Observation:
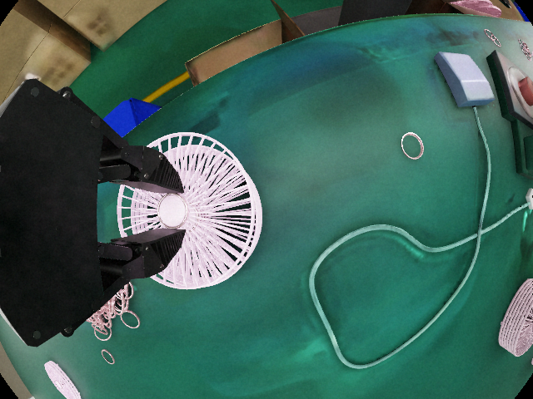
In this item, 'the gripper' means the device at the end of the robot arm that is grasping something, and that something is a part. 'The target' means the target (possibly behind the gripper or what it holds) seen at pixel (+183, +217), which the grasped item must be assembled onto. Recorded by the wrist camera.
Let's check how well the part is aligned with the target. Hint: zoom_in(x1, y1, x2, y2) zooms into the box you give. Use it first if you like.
zoom_in(70, 90, 310, 330)
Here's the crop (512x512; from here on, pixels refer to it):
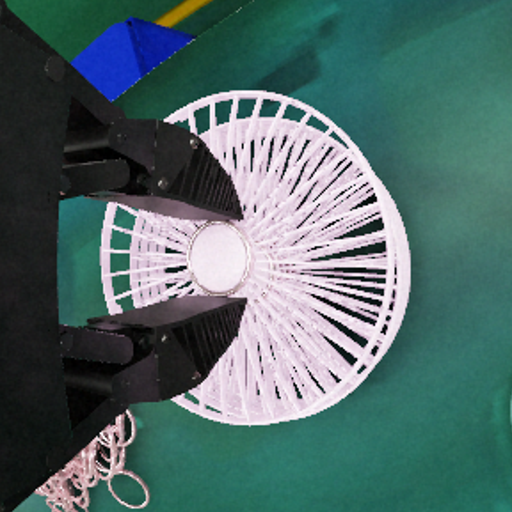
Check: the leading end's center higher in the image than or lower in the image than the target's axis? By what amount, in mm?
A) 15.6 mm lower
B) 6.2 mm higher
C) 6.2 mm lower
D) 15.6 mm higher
B
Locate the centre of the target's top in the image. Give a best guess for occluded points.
(241, 271)
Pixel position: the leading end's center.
(231, 258)
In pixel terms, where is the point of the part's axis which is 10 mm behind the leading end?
(219, 258)
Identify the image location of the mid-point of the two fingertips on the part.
(217, 258)
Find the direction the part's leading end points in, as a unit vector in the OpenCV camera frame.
[0.10, 0.04, 0.99]
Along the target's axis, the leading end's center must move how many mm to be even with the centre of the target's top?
9.2 mm
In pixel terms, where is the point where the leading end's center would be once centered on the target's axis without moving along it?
(231, 272)
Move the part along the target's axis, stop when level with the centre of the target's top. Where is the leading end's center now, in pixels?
(241, 257)
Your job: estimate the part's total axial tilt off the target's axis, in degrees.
1°
